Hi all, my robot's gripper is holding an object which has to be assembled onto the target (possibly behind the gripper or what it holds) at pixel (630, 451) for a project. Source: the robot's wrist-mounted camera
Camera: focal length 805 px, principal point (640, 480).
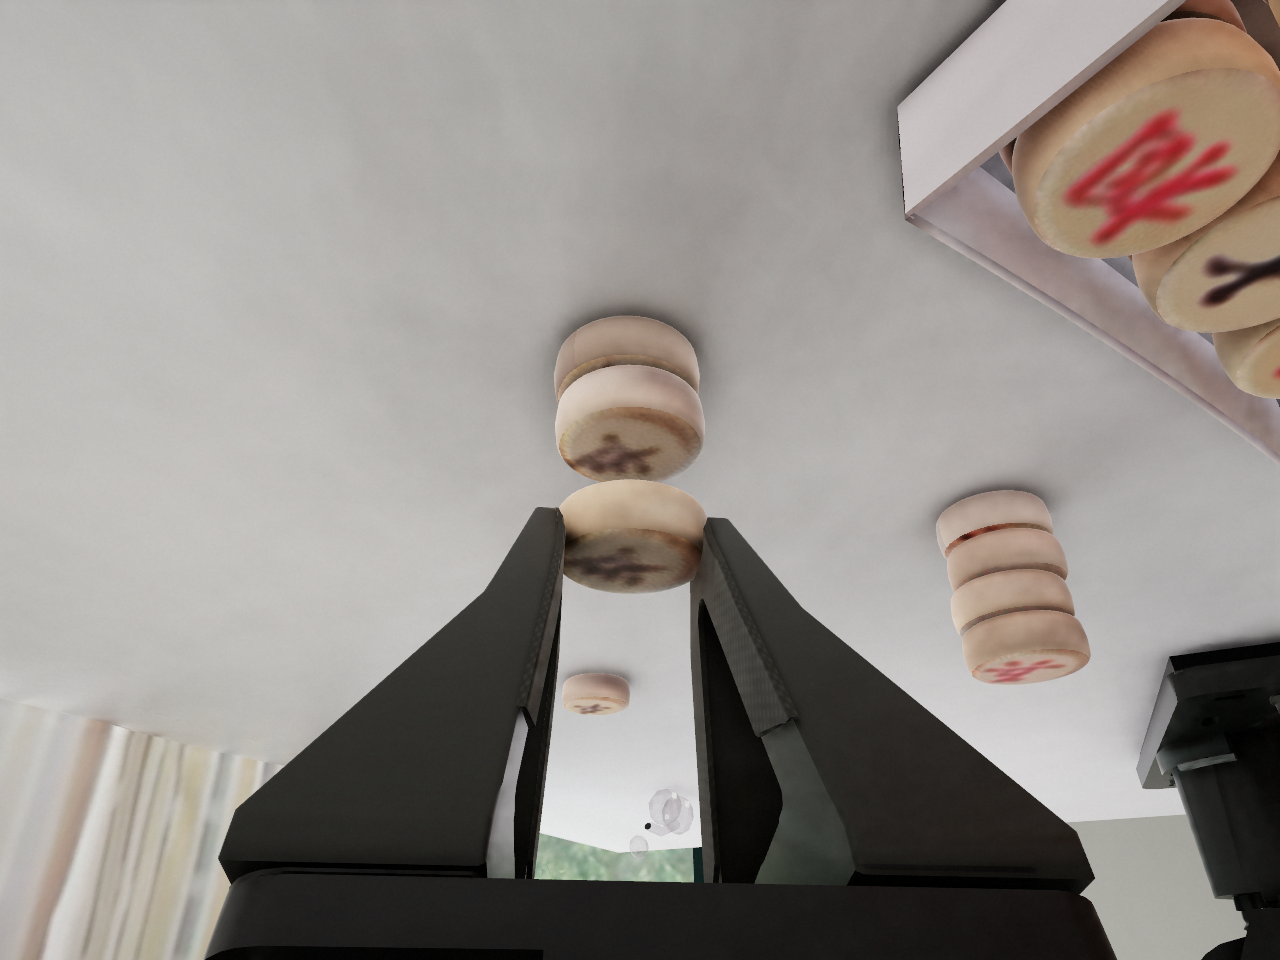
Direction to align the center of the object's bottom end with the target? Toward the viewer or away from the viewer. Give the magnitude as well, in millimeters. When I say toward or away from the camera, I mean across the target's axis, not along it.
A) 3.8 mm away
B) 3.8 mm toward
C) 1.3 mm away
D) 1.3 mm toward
B
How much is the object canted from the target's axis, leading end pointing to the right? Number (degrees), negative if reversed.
1
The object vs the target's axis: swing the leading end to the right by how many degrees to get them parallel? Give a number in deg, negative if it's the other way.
-1
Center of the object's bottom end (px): (631, 514)
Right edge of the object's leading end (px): (706, 515)
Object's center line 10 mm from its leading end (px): (630, 566)
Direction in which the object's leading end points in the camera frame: [0.01, -0.85, 0.52]
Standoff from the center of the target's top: 10.5 mm
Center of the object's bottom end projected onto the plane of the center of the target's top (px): (631, 463)
